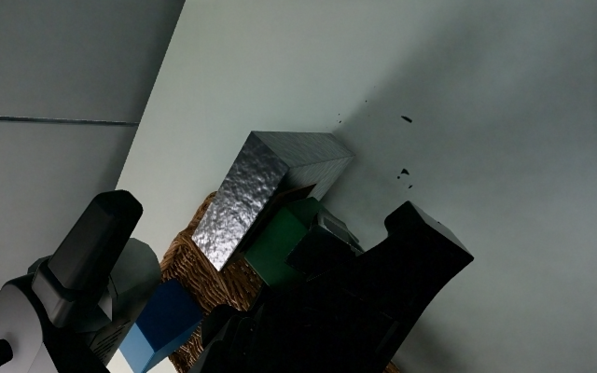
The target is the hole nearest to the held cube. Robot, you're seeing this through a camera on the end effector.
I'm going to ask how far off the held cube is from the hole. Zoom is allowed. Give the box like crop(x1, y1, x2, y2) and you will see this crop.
crop(200, 160, 340, 300)
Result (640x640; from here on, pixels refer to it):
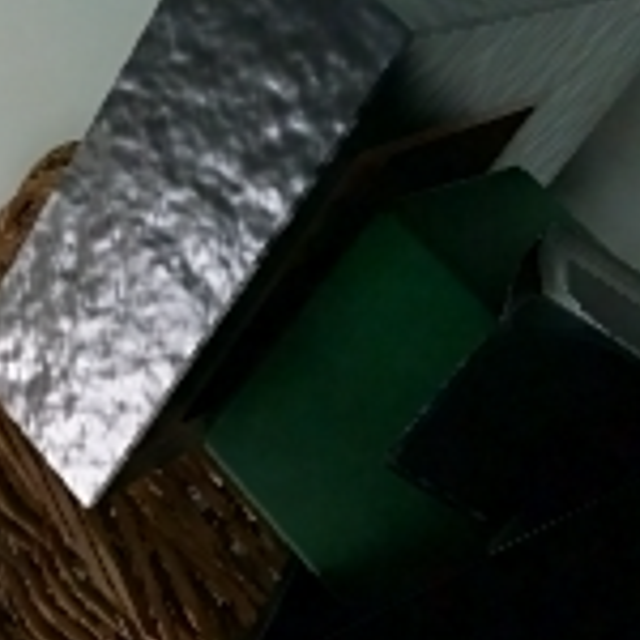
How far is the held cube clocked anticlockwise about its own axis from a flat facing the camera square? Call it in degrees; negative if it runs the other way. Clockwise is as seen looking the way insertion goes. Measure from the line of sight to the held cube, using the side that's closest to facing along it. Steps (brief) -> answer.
Across its leading end, its midline runs from [282, 393] to [460, 176]
Square to the camera, that would run from [252, 401] to [478, 181]
So it's rolled about 28° anticlockwise
So: +28
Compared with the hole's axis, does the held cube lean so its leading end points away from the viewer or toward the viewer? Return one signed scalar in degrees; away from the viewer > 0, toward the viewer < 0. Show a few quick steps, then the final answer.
If it were straight, the held cube would be seen about 77° from end-on
It's seen about 77° from end-on
Its rear end leans 77 - 77 = 0°
So: 0
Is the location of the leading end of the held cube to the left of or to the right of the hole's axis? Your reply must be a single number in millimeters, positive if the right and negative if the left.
-3.8
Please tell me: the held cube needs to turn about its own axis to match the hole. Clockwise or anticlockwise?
anticlockwise
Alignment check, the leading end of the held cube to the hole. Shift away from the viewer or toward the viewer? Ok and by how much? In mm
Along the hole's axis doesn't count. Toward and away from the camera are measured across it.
Unclear from this view: somewhere between 12.0 mm toward and 1.0 mm toward. A closer look or another angle would help.
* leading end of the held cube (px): [367, 289]
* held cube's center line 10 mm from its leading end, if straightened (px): [411, 334]
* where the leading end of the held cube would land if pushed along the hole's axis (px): [362, 284]
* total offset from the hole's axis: 11.2 mm
